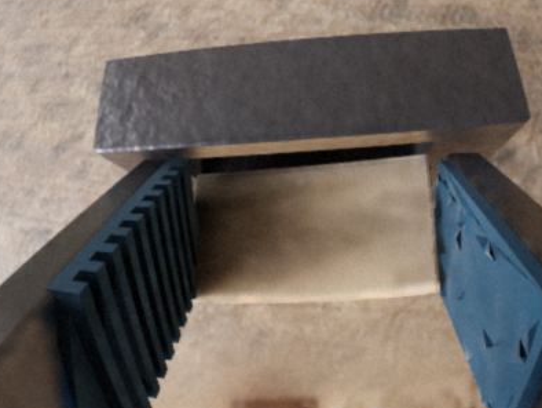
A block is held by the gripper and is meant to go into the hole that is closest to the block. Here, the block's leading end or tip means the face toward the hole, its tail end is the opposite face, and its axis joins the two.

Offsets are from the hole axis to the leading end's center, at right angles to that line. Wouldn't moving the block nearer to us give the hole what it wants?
Yes
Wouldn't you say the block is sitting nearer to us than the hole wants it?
No
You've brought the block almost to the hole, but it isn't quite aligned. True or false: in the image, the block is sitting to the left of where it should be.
False
